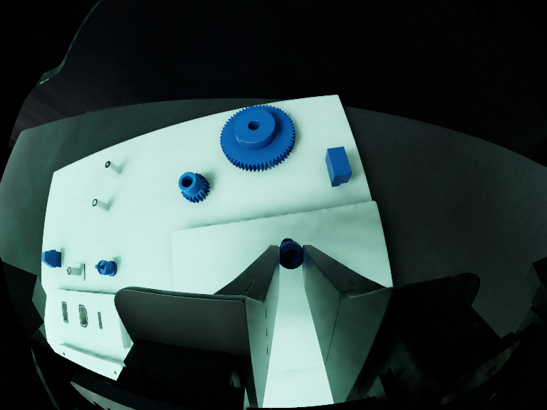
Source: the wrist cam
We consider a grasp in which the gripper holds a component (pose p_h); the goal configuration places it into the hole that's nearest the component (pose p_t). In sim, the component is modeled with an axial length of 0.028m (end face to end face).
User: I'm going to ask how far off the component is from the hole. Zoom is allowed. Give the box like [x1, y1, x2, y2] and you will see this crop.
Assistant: [240, 190, 340, 290]
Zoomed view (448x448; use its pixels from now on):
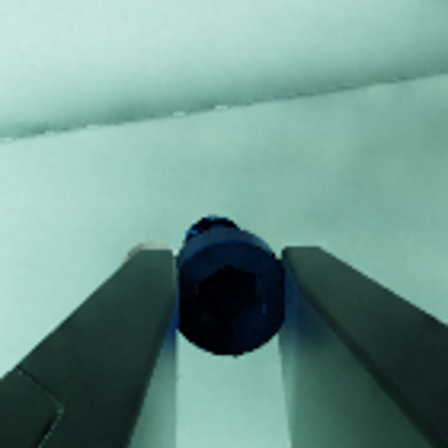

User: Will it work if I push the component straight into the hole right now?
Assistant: Not yet. Tilt the component's rear end 6.0° to the left and 18.6° toward the top of the picture, pivoting on its leading end. Move the component 0.0096 m to the left and 0.0019 m toward the bottom of the picture. Then push it straight in.
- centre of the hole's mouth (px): x=152, y=271
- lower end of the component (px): x=213, y=245
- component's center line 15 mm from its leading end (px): x=221, y=271
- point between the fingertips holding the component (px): x=215, y=294
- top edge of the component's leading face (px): x=214, y=214
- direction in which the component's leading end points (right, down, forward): [0.00, -0.03, 1.00]
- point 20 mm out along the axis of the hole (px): x=135, y=256
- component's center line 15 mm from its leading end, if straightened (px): x=207, y=229
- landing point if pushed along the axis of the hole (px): x=218, y=257
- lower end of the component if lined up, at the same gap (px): x=140, y=261
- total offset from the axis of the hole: 0.0098 m
